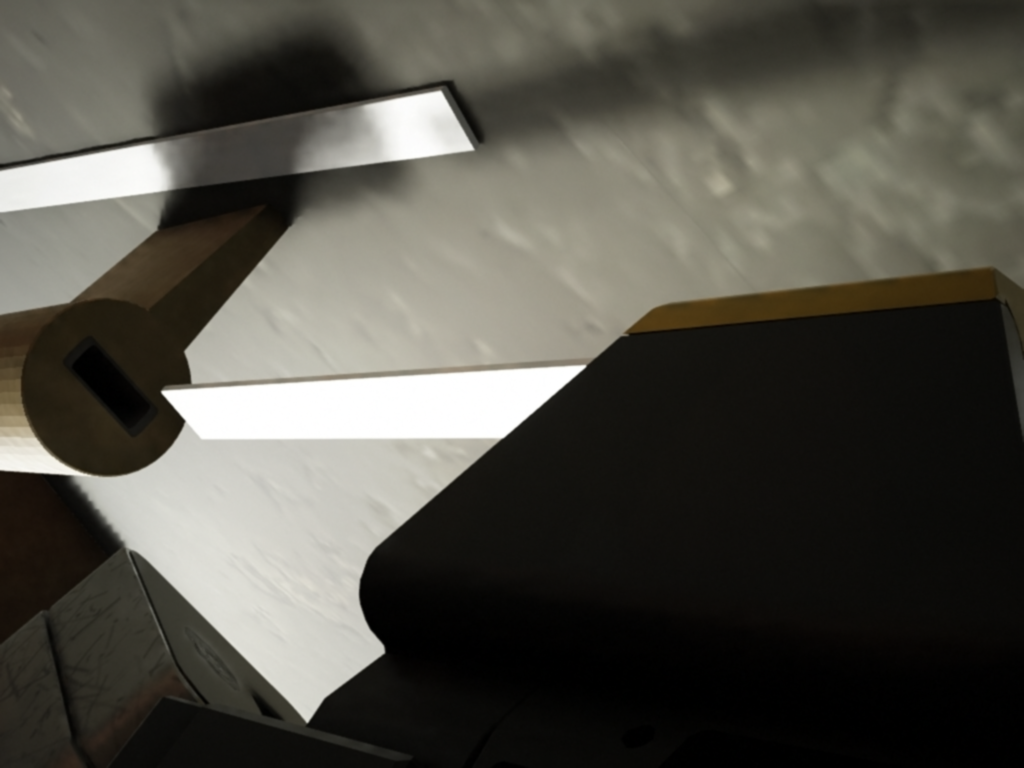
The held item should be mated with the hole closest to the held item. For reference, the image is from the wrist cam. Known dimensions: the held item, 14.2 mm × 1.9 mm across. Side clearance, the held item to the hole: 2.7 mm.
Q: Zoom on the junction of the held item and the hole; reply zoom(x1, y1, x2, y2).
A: zoom(20, 220, 320, 520)
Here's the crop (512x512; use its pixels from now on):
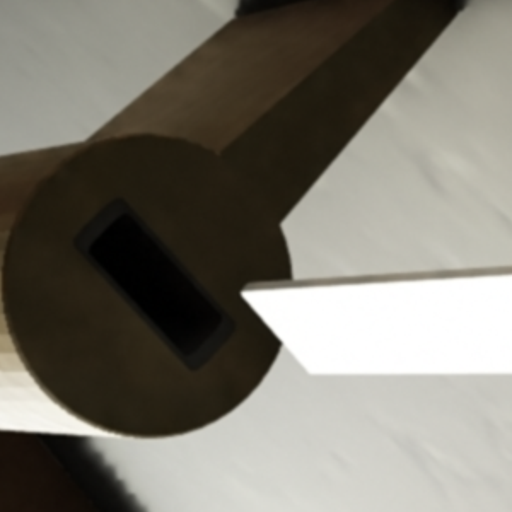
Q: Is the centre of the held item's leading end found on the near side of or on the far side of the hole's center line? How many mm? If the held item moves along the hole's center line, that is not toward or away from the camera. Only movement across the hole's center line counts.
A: 5.9 mm to the far side
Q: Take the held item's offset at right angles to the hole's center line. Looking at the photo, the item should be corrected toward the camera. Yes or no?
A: Yes
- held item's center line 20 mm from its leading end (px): x=369, y=325
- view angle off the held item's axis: 30°
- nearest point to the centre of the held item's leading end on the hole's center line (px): x=235, y=281
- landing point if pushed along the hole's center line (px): x=201, y=329
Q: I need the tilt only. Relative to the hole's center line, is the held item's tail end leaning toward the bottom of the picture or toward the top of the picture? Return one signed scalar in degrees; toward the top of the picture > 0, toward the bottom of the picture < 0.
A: 0
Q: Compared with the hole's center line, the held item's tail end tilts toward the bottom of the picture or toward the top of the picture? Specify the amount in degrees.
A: 0°
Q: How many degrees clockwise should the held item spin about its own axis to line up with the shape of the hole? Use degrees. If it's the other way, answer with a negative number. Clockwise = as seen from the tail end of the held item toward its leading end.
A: -1
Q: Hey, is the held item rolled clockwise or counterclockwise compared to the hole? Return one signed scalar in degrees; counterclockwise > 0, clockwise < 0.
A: -1
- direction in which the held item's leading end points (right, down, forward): [-0.70, 0.03, 0.71]
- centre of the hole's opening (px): x=156, y=285
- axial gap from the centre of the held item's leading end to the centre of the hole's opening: 21.0 mm
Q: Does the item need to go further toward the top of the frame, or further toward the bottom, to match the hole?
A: Further toward the top
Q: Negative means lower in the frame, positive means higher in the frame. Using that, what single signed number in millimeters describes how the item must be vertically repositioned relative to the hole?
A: +6.0 mm
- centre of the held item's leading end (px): x=281, y=328
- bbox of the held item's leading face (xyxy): [239, 281, 321, 374]
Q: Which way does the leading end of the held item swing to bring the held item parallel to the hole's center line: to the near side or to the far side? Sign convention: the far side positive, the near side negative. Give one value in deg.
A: 1
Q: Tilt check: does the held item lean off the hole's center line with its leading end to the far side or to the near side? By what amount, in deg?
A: 1° to the near side
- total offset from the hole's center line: 8.4 mm
